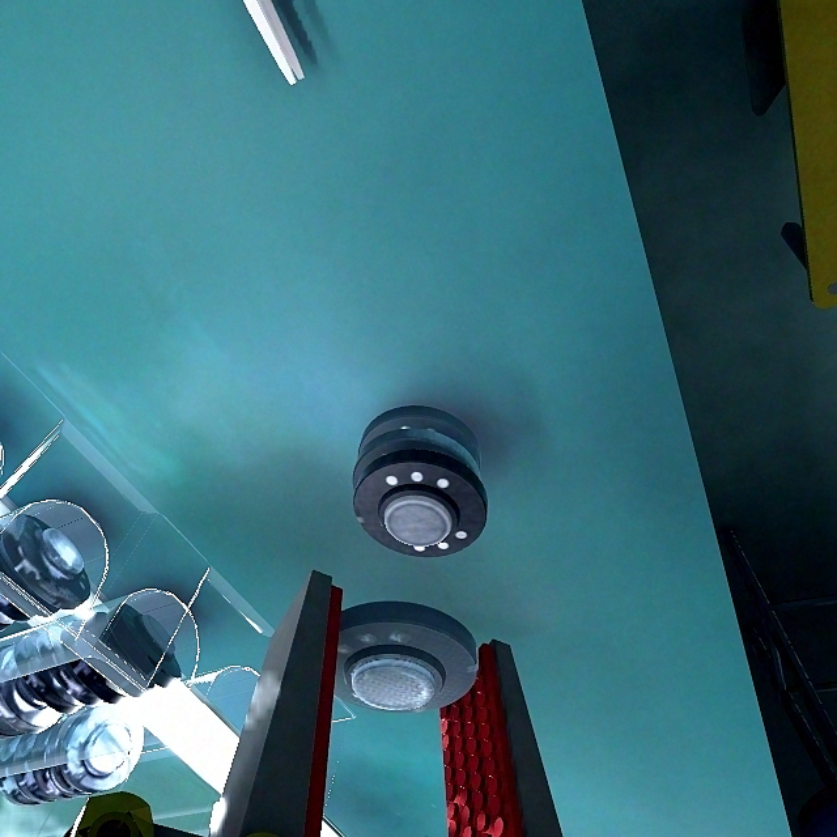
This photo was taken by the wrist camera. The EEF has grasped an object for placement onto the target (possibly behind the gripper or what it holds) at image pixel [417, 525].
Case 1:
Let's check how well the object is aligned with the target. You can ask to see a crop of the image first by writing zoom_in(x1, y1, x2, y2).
zoom_in(220, 440, 560, 780)
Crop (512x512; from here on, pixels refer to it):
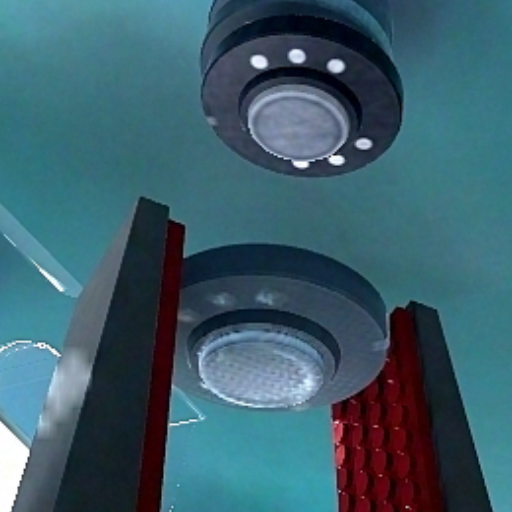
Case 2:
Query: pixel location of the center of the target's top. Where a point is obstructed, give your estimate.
(297, 128)
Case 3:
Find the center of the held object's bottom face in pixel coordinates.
(266, 316)
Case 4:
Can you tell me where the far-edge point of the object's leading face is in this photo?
(254, 381)
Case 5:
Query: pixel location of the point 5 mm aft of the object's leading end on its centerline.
(263, 347)
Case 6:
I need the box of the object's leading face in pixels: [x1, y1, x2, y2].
[145, 241, 388, 382]
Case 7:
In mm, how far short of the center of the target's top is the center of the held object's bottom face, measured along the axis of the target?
36 mm
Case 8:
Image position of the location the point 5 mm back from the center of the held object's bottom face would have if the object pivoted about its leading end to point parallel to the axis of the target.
(260, 346)
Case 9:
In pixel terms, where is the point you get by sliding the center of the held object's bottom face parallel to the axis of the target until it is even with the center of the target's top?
(297, 138)
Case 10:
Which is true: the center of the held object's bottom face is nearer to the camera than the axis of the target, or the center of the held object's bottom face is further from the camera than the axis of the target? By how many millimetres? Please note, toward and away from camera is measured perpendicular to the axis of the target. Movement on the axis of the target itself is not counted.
2 mm further
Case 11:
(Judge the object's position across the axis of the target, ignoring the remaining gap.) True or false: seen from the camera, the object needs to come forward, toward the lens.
True
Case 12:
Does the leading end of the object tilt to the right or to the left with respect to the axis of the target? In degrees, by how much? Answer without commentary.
5° left
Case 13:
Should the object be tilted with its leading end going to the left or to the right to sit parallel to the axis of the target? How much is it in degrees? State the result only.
5° right
